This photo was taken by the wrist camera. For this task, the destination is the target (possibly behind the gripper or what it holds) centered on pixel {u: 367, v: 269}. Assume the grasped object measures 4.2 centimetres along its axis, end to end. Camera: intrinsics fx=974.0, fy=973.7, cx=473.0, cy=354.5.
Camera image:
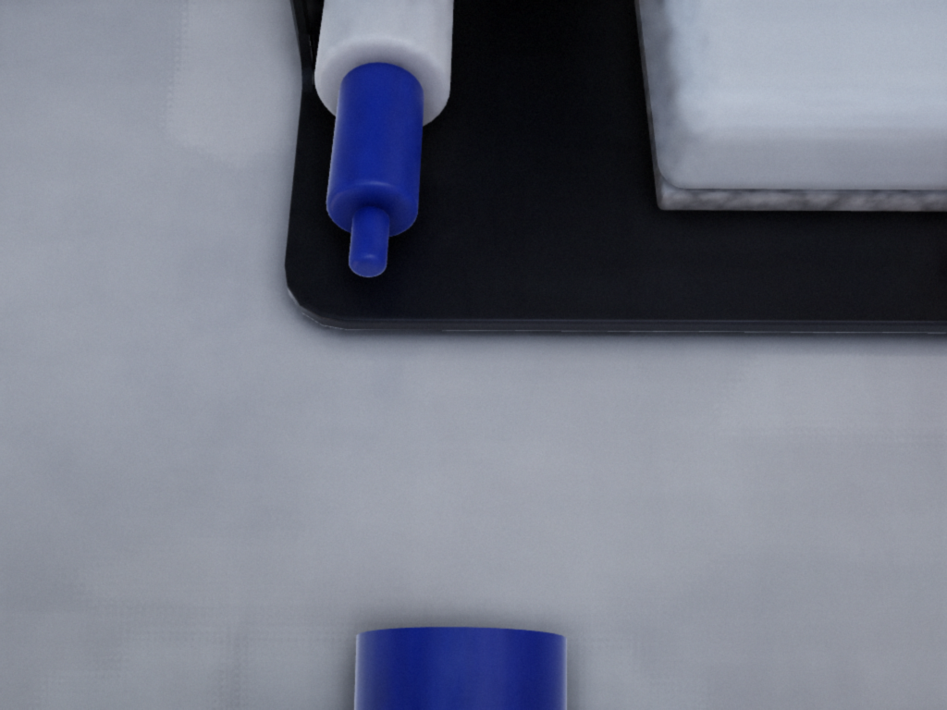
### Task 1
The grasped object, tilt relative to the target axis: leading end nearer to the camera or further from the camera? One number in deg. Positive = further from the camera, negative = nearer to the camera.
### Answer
-7
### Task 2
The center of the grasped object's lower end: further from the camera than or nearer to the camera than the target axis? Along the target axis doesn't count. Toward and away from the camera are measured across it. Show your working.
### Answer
Leading end at (461, 638), target at (367, 269)
Gap along the axis ≈ 42.7 mm
Pushed straight on, it lands at (464, 248)
Its miss has a component of 25.5 px nearer to the camera
Scale that way ≈ 4.94 px/mm
Offset = 25.5 / 4.94 = 5.2 mm
=> nearer
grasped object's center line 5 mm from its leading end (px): (460, 696)
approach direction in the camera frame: [0.00, -0.88, 0.48]
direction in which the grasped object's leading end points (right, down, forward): [0.01, -0.93, 0.37]
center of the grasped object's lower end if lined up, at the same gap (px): (343, 648)
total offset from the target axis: 12.0 mm
